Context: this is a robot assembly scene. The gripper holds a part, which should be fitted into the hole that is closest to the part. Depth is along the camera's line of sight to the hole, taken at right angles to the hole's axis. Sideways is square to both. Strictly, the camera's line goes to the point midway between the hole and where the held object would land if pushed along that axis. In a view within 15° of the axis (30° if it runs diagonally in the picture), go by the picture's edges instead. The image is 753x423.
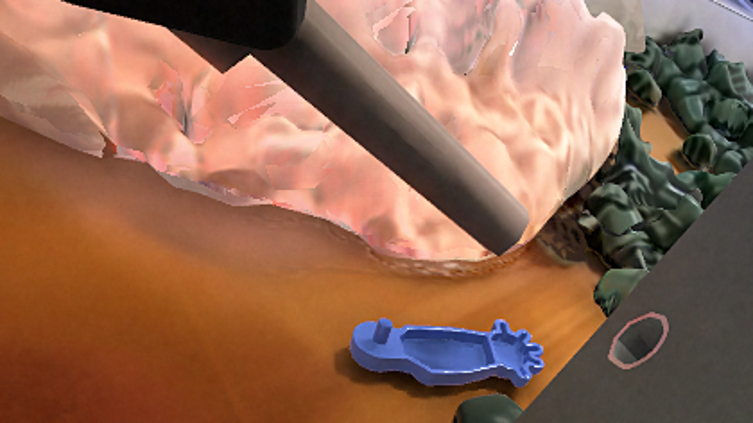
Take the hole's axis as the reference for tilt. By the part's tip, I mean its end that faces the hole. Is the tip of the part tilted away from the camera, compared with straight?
Yes
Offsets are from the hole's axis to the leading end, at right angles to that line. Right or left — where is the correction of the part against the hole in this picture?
Right
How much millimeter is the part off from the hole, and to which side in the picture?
2.9 mm to the left
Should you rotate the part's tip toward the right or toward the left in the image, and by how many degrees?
Toward the left, 5°
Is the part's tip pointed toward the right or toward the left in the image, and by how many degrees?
Toward the right, 5°
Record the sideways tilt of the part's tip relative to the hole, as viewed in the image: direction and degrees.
Right, 5°
